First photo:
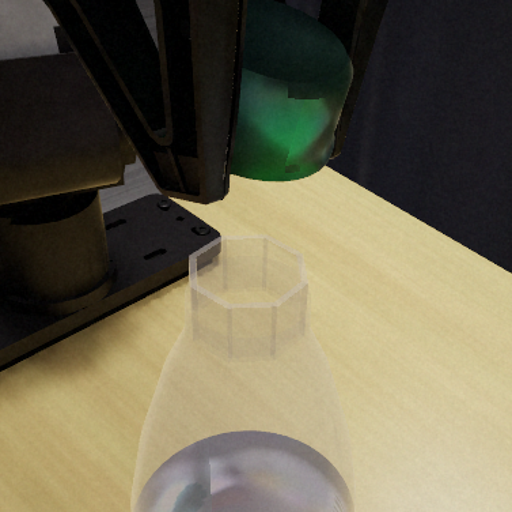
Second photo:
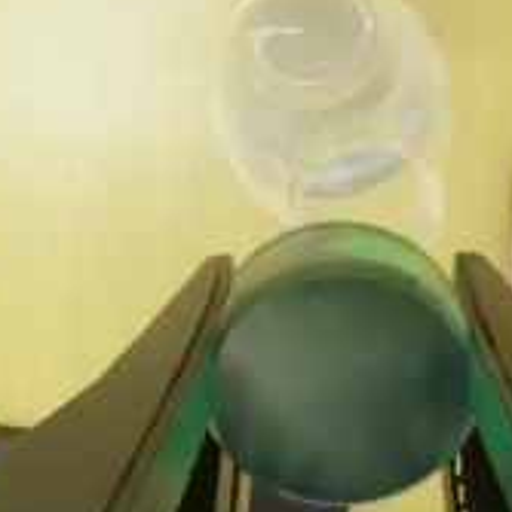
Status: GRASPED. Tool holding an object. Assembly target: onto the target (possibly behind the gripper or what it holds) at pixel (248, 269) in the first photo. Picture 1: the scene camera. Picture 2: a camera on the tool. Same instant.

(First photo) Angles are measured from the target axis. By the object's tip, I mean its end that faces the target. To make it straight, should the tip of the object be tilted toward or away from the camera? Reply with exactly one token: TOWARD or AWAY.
TOWARD

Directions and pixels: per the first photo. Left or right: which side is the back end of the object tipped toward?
Right

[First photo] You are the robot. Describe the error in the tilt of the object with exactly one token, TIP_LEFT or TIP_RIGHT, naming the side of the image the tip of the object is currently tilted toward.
TIP_LEFT

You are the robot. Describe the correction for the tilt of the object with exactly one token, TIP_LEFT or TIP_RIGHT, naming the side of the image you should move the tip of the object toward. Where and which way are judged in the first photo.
TIP_RIGHT

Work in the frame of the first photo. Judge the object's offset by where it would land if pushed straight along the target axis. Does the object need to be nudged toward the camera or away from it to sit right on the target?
Toward it

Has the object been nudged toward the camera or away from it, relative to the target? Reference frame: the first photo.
Away from it

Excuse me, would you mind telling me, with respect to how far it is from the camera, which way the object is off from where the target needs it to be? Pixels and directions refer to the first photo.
Too far from the camera
